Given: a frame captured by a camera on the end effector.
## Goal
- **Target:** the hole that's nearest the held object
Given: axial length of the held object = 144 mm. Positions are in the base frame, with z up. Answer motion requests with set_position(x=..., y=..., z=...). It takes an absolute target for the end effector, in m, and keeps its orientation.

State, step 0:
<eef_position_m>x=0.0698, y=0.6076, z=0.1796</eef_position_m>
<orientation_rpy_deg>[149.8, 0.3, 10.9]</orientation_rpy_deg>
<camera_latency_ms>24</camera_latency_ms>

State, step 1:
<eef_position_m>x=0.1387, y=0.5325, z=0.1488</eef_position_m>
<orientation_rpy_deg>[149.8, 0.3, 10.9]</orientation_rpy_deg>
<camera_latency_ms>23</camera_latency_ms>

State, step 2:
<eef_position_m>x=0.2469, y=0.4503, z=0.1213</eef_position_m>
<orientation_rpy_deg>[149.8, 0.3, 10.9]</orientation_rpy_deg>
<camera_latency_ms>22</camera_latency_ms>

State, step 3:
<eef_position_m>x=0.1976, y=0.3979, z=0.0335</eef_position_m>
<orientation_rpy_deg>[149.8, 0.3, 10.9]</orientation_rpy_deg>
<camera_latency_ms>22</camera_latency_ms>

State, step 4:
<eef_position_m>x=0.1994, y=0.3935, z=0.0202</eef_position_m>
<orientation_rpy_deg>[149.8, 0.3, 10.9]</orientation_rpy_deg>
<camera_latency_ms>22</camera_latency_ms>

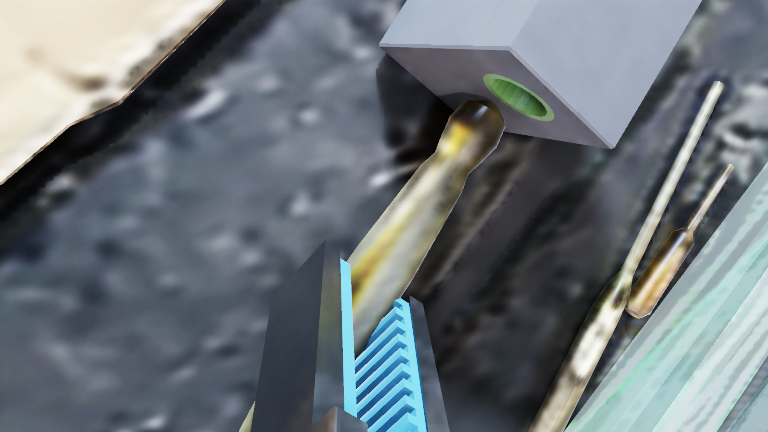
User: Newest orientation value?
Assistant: [149.8, 0.3, 10.9]
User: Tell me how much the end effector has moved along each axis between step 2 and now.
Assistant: x=-0.0475, y=-0.0568, z=-0.1011
